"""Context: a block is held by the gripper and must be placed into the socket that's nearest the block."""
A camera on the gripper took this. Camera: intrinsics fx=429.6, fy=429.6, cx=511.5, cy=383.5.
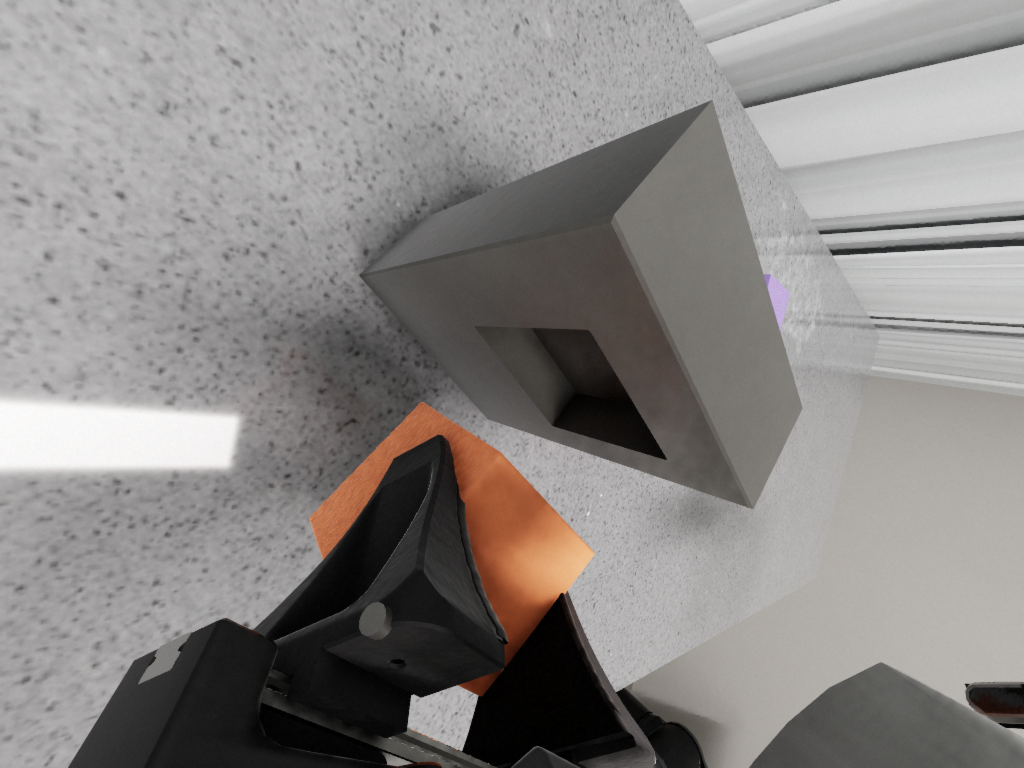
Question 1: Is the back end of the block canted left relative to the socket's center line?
yes
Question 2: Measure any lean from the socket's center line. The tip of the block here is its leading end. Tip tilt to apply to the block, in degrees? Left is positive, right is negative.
+4°
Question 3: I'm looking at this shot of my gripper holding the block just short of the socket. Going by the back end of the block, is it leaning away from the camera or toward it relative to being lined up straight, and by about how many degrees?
Away from the camera, 5°
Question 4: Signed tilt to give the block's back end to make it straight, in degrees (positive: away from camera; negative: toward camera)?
-5°
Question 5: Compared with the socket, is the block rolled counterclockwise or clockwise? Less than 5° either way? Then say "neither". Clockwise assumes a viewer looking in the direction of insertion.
neither
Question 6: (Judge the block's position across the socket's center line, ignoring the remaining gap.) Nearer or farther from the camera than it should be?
farther
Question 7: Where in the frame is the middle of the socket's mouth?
x=565, y=390
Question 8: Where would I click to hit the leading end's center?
x=504, y=473
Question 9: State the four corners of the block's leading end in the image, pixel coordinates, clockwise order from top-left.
x=421, y=400, x=500, y=450, x=596, y=554, x=506, y=486
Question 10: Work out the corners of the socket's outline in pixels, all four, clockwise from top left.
x=473, y=325, x=589, y=329, x=668, y=460, x=552, y=426
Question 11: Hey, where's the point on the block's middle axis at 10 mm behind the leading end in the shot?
x=486, y=493
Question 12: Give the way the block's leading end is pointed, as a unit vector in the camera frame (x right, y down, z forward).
[0.65, -0.72, 0.25]
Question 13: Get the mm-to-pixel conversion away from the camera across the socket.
1.0
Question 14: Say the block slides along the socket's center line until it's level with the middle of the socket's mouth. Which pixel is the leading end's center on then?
x=561, y=397
